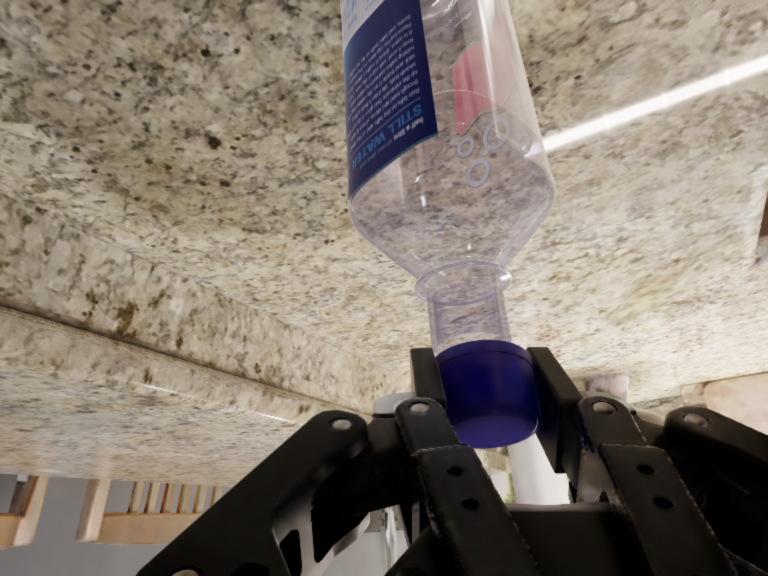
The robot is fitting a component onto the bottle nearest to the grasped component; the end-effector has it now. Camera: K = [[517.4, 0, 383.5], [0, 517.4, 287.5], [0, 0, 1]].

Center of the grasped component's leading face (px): (479, 365)
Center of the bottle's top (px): (471, 344)
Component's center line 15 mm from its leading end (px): (486, 410)
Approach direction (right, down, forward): [-0.06, -0.90, 0.43]
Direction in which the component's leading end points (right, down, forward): [-0.01, -0.80, 0.60]
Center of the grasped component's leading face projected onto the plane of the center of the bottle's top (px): (476, 345)
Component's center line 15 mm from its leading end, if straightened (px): (486, 413)

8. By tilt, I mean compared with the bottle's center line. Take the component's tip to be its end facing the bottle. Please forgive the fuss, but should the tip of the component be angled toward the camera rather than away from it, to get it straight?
Yes
